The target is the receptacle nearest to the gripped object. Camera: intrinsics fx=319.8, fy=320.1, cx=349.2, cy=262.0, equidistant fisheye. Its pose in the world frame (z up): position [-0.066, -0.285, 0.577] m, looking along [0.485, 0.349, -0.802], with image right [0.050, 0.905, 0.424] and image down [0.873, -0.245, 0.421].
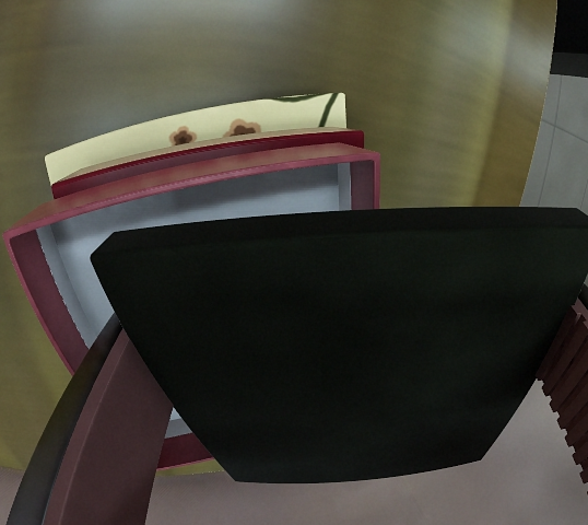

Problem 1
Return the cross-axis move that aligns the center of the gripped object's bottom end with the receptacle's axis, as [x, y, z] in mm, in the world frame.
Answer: [-2.1, -25.5, 0.0]
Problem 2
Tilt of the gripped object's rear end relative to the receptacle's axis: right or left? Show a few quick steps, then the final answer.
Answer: Leading end at (358, 387)
10 mm back along its center line: (362, 427)
If it were straight, that would be at (380, 421)
The difference has a component of 18.2 px left
At about 5.08 px/mm, that's 18.2 / 5.08 = 3.6 mm
Its rear end leans asin(3.6 / 10) = 21° that way, so its leading end points right
So: Left
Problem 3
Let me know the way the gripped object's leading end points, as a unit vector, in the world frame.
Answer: [-0.06, 0.35, -0.93]
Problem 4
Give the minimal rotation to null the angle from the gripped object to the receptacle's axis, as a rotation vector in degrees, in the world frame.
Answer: [-21, -4, 0]
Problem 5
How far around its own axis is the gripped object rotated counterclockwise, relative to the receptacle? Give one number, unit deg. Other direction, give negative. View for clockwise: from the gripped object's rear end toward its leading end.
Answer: 1
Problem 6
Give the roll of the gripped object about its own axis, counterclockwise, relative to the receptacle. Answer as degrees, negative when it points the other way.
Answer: 1
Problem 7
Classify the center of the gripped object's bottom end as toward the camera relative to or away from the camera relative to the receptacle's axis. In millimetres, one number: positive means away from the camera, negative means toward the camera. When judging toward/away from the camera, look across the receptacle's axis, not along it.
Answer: 4.4
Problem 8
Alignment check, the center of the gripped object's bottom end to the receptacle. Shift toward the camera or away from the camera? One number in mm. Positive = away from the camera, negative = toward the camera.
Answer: -4.4
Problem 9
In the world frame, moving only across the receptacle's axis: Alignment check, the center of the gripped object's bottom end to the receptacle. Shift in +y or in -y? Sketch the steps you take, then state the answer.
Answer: Move right ≈ -25.3 mm, along [-0.09, 1.00, 0.00]
Move away from the camera ≈ -4.4 mm, along [1.00, 0.09, 0.00]
y: -25.3 × 1.0 + -4.4 × 0.09 = -25.7 mm
So: -y
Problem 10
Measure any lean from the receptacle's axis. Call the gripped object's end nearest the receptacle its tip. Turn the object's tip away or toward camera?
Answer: away
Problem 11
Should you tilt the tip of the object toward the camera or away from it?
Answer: away
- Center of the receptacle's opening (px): (225, 359)
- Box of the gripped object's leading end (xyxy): [112, 206, 577, 460]
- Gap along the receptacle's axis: 19.0 mm
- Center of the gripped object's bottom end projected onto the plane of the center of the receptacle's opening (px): (325, 335)
